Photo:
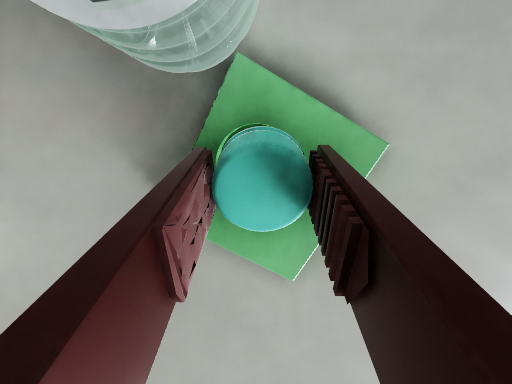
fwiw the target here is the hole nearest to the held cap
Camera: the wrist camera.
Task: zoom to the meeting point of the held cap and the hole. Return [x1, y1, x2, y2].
[160, 70, 320, 230]
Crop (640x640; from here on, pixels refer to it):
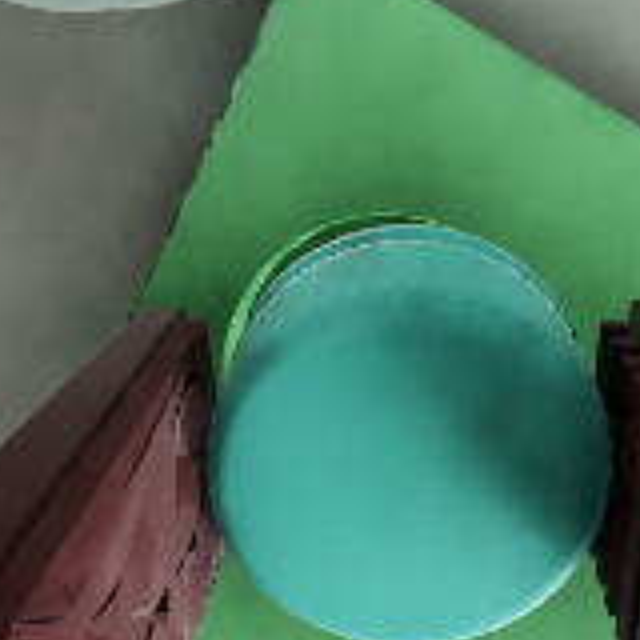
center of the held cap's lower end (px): (407, 403)
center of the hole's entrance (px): (384, 383)
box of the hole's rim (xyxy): [223, 213, 547, 537]
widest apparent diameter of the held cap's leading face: 353 px
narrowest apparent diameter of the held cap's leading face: 323 px
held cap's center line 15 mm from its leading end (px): (408, 480)
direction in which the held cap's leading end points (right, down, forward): [0.01, -0.50, 0.87]

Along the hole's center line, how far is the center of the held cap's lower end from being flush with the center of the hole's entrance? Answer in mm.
Hard to tell when looking along the axis: about 6 to 17 mm. A side view would help.
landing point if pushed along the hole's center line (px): (406, 384)

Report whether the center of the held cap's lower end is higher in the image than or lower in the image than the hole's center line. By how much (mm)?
lower, 0.1 mm

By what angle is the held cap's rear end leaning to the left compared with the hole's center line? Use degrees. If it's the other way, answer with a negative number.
0

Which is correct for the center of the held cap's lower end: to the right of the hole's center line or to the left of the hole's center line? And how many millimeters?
right, 2.3 mm

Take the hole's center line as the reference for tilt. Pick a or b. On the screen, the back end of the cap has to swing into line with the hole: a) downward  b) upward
b

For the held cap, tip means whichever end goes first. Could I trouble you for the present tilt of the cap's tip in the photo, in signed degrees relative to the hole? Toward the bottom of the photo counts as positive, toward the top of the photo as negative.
-14°
